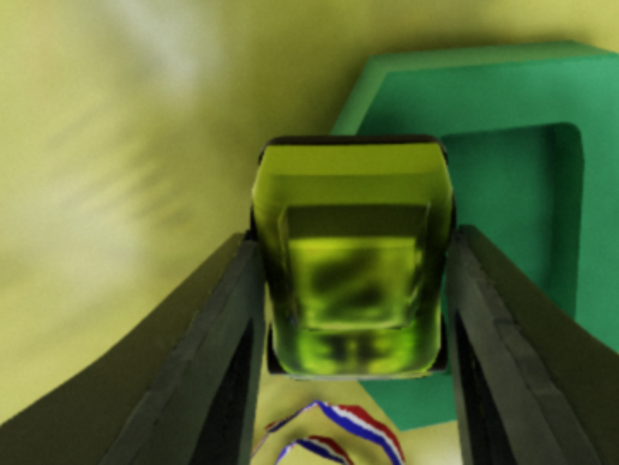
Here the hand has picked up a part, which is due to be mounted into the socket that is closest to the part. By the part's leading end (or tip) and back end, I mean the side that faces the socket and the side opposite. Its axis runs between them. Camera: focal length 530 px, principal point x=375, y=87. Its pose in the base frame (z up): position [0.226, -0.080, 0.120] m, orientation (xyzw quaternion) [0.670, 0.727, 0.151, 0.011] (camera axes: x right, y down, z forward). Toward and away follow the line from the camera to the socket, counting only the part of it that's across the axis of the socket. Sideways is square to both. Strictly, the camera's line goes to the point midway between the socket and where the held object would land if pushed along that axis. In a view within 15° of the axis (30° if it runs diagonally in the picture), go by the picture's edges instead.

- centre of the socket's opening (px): x=505, y=254
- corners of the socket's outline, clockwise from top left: x=423, y=136, x=587, y=119, x=573, y=352, x=428, y=379
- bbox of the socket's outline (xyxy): [423, 119, 587, 379]
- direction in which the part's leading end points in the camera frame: [-0.02, -0.40, 0.92]
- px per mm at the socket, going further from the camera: 3.7
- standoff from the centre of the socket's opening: 0.80 cm
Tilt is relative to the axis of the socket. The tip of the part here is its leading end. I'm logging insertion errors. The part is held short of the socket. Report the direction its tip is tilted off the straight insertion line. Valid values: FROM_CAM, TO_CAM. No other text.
TO_CAM
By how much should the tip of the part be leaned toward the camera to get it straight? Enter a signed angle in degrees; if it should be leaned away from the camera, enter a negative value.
-4.5°
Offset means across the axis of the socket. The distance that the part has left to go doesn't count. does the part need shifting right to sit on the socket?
yes
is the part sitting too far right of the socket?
no
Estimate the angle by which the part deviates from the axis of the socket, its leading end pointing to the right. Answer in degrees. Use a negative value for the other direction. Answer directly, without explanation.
+13.2
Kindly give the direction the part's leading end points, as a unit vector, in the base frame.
[-0.19, 0.15, -0.97]
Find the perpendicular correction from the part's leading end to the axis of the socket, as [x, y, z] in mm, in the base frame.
[3.5, 35.5, 0.0]
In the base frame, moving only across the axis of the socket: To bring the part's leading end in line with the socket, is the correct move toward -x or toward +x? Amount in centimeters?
0.35 cm +x
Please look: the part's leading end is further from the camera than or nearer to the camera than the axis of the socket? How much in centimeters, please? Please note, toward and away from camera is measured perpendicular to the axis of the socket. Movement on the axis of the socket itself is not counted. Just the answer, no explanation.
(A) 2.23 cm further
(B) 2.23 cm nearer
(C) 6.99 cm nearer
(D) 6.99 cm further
B
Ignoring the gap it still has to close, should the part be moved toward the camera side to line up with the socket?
No
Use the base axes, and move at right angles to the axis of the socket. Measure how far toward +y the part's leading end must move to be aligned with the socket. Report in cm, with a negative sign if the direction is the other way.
+3.55
